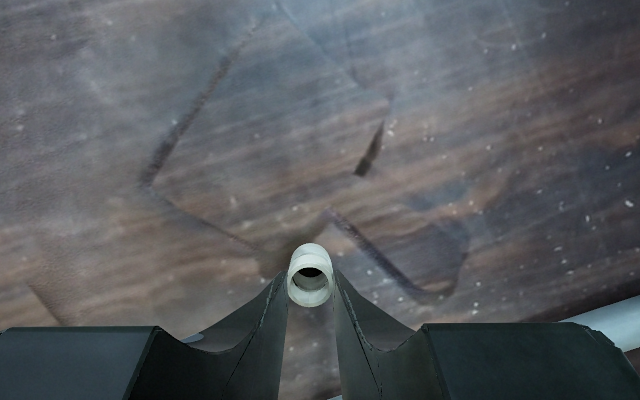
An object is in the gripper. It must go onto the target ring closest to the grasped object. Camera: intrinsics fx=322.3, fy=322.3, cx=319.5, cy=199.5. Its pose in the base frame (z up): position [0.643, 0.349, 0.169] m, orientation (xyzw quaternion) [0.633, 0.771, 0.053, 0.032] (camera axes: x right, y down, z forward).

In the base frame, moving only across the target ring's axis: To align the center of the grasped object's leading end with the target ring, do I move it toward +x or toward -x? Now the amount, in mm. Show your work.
Move to the right ≈ 0.2 mm, along [-0.16, 0.99, 0.00]
Move away from the viewer ≈ -0.3 mm, along [0.99, 0.16, 0.00]
x: 0.2 × -0.16 + -0.3 × 0.99 = -0.3 mm
Answer: -x, 0.3 mm
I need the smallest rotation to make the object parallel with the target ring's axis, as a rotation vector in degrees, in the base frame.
[0, -4, 0]
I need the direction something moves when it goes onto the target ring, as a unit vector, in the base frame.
[0.00, 0.00, -1.00]
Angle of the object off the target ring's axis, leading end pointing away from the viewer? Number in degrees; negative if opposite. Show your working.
Leading end at (310, 275)
10 mm back along its center line: (309, 285)
If it were straight, that would be at (309, 283)
The difference has a component of 1.6 px away from the viewer
At about 2.18 px/mm, that's 1.6 / 2.18 = 0.7 mm
Its rear end leans asin(0.7 / 10) = 4° that way, so its leading end points toward the viewer
Answer: -4
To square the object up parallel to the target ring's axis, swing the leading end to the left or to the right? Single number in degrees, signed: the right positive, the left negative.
-1
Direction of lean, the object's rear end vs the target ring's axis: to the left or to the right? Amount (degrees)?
left, 1°
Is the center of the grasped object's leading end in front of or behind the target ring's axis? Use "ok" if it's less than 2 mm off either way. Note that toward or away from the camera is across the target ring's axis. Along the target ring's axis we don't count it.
ok
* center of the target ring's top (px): (310, 273)
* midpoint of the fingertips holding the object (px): (309, 267)
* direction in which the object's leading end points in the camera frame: [0.00, -0.19, 0.98]
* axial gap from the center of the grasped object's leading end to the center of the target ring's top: 2.0 mm
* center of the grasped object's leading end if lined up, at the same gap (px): (310, 274)
